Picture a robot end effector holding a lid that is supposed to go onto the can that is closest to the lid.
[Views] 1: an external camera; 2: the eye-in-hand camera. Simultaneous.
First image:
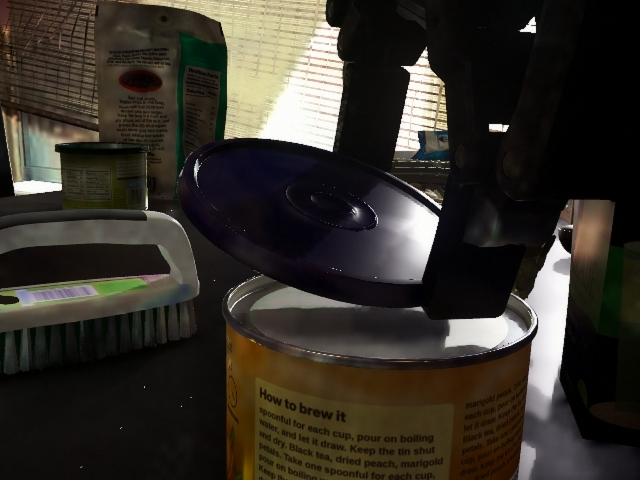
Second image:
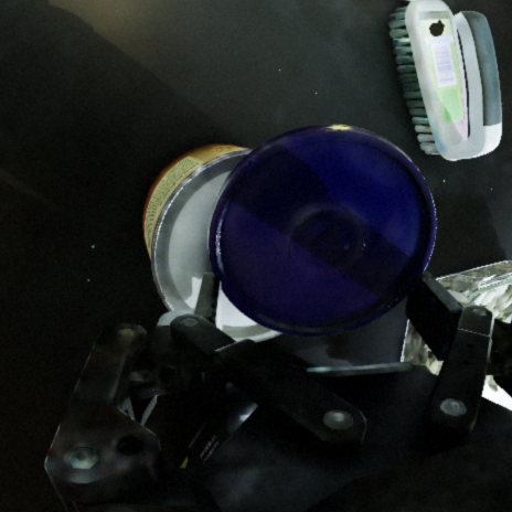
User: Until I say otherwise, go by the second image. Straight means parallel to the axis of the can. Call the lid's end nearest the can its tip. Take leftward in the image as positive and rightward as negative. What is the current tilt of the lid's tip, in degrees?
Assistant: -18°
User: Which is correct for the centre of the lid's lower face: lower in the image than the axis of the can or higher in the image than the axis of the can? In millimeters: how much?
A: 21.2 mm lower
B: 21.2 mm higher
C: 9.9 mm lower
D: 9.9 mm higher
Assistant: D
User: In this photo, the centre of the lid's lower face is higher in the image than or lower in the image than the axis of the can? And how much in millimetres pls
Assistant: higher, 9.9 mm
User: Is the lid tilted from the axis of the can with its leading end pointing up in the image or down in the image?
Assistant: up
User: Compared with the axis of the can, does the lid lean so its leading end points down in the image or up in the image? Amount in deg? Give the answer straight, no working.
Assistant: up, 11°
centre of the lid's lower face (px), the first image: (325, 219)
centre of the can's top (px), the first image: (377, 300)
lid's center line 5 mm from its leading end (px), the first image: (330, 205)
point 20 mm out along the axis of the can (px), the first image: (380, 231)
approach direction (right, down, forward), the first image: [-0.03, 0.98, 0.21]
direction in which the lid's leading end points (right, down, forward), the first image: [-0.29, 0.85, 0.43]
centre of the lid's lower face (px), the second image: (324, 239)
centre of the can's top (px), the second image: (256, 254)
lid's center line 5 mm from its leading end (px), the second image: (327, 245)
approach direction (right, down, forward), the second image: [-0.32, -0.29, 0.90]
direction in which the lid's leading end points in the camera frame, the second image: [-0.01, -0.48, 0.88]
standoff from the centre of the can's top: 19.4 mm
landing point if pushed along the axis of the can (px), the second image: (302, 227)
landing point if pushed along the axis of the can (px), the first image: (323, 282)
